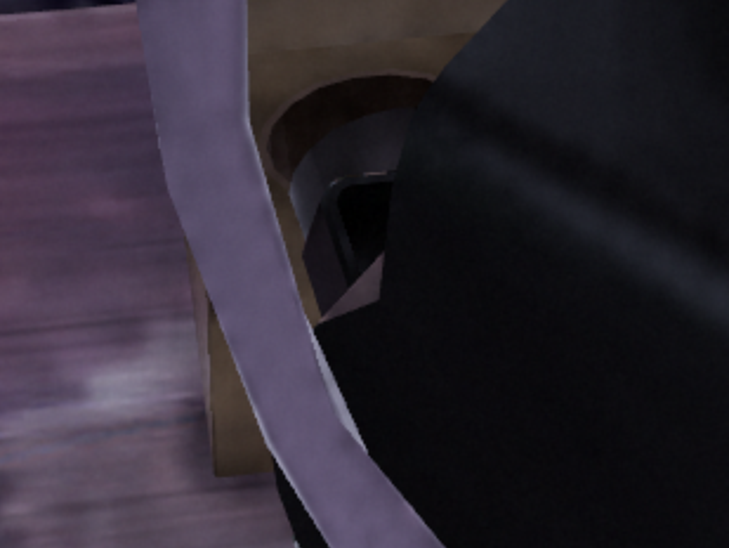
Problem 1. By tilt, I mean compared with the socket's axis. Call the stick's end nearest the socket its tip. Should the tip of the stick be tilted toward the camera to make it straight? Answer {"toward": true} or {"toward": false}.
{"toward": true}
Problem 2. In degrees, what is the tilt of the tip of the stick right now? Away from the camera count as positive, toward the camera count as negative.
+2°
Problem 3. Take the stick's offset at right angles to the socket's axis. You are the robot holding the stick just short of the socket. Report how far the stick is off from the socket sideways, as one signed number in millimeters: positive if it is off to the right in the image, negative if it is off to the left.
+0.6 mm
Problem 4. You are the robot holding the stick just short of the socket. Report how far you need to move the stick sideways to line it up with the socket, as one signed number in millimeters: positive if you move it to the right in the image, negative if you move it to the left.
-0.6 mm
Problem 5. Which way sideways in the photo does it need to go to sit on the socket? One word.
left
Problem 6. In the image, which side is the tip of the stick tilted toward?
Left
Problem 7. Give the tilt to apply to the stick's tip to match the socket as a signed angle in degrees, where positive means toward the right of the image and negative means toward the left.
+10°
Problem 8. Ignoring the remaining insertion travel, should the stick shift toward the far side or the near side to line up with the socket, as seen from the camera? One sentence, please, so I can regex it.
It should shift toward the far side.
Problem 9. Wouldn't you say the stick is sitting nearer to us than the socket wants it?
Yes
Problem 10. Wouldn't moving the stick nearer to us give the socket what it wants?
No
